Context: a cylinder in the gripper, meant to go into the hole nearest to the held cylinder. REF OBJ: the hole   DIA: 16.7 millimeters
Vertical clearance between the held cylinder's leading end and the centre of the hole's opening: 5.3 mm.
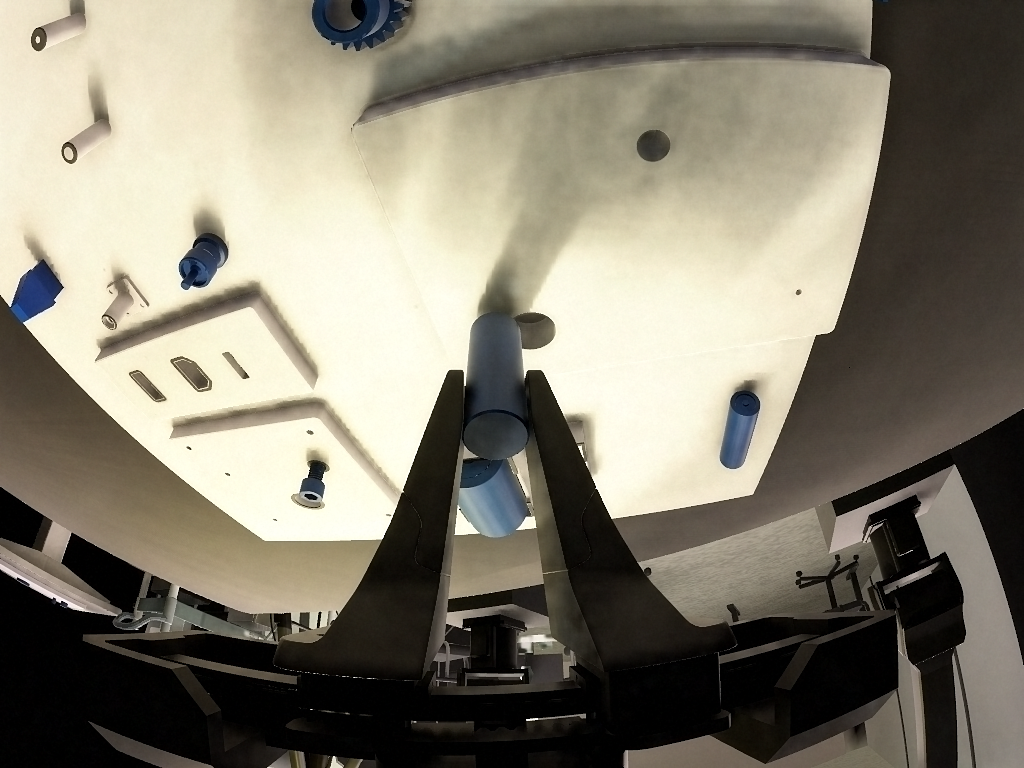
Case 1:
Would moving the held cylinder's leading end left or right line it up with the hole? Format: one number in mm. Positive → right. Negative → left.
+12
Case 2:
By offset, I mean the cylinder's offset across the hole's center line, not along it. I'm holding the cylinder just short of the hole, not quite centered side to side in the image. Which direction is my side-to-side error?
Leftward.
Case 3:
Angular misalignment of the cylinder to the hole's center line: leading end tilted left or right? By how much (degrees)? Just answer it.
1° left
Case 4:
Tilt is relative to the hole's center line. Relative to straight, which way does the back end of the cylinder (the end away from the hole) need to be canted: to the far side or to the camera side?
Far side
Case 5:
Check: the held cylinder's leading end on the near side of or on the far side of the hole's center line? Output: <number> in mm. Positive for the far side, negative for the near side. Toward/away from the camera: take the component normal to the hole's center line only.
-4
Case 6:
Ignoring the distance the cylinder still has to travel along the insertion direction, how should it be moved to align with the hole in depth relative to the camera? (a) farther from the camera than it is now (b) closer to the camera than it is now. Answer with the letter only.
a
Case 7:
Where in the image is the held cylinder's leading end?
(495, 333)
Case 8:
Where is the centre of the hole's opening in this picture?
(530, 331)
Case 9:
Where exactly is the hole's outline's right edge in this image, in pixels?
(556, 331)
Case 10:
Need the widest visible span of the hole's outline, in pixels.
50
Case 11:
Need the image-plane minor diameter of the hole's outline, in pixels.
37
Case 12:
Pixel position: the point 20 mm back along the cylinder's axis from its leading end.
(495, 368)
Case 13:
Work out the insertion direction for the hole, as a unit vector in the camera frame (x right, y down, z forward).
[-0.01, -0.76, 0.66]
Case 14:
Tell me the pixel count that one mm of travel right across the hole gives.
3.0
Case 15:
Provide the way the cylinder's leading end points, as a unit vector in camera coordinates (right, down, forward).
[-0.03, -0.58, 0.81]
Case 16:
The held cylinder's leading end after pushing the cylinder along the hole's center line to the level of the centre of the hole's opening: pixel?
(495, 322)
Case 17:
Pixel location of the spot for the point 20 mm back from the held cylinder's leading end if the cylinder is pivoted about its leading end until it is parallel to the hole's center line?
(494, 380)
